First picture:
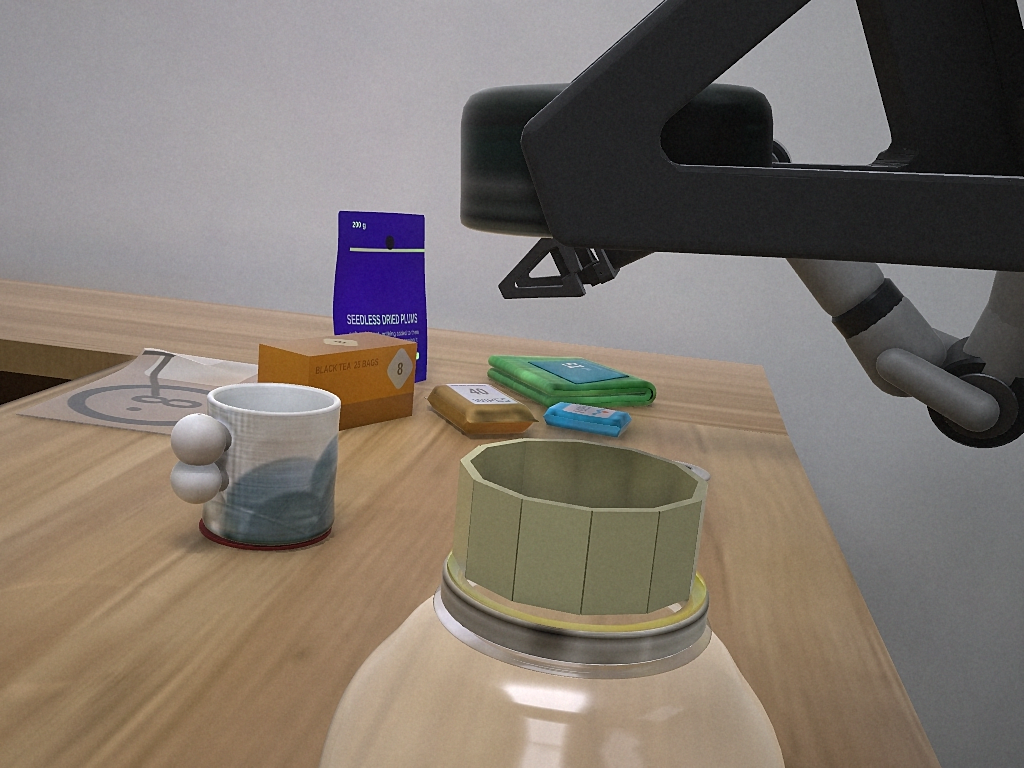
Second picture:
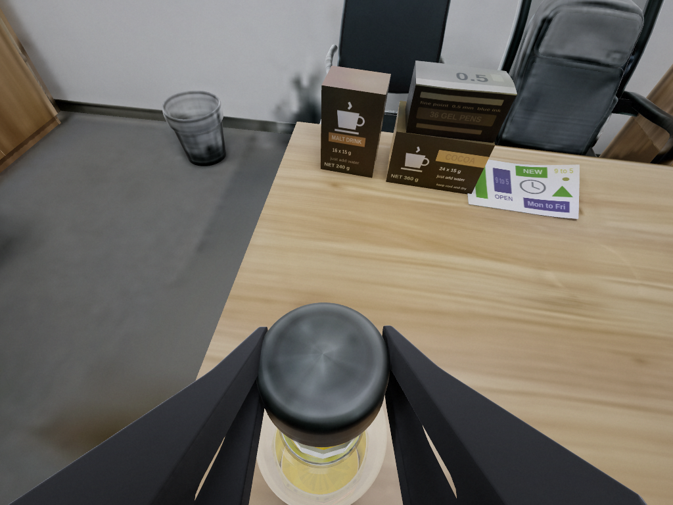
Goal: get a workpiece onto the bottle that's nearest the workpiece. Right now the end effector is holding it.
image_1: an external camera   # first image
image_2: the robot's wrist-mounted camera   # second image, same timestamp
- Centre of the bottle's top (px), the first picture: [584, 471]
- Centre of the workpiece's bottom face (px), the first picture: [612, 224]
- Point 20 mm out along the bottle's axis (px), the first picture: [599, 335]
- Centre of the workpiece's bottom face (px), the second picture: [323, 378]
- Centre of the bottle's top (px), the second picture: [324, 404]
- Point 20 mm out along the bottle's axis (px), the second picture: [325, 391]
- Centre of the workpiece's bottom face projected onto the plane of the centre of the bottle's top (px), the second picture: [322, 405]
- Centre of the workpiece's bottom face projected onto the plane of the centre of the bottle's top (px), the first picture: [585, 473]

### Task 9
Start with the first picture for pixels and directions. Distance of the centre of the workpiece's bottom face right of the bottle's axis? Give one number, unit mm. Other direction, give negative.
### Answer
0.2

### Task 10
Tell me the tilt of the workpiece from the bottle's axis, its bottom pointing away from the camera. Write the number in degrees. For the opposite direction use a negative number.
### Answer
2.2

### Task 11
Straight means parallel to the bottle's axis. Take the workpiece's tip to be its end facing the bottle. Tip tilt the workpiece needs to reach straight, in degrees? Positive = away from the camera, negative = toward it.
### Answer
-2.2°

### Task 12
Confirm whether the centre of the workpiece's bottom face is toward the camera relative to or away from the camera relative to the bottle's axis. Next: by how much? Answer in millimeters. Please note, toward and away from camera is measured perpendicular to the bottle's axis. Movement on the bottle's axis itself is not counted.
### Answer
Toward, 0.9 mm

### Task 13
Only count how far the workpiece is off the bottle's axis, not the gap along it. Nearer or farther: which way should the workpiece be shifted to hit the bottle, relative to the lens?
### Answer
Farther

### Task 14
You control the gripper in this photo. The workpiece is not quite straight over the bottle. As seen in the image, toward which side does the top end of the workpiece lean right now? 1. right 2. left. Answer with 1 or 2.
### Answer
2

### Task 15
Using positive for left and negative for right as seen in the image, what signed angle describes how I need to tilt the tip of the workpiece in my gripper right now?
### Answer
5.2°
